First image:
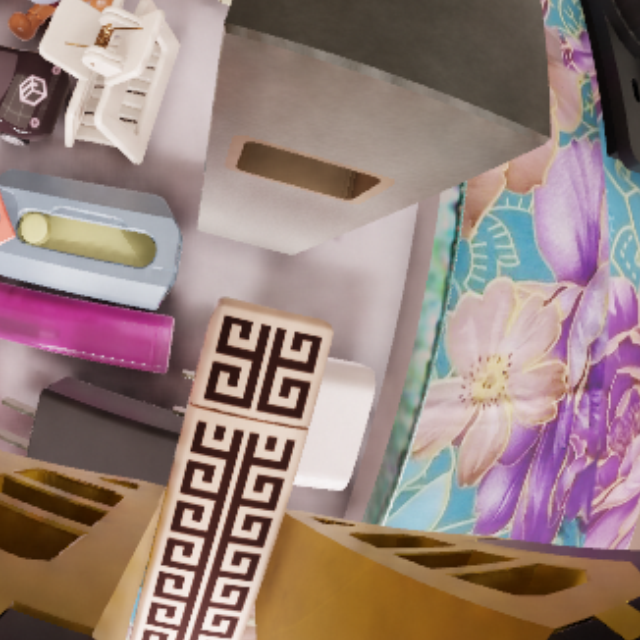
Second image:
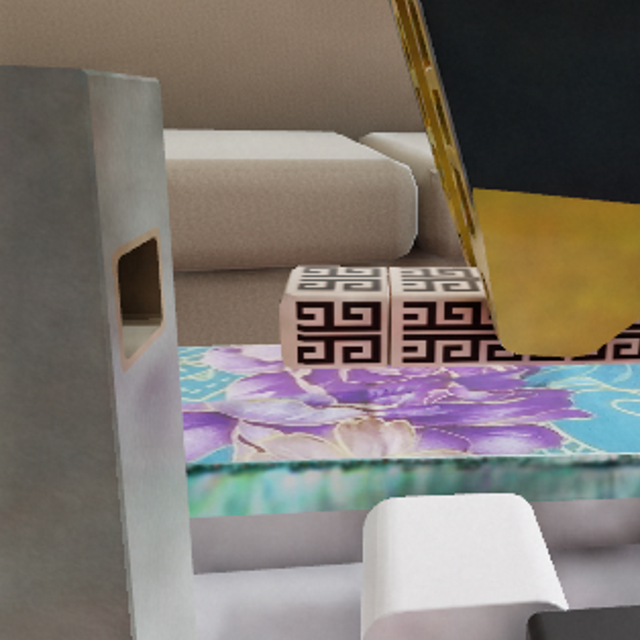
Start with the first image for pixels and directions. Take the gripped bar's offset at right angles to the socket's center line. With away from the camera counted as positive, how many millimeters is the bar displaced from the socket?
4 mm
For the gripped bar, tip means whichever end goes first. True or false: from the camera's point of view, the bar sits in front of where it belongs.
False
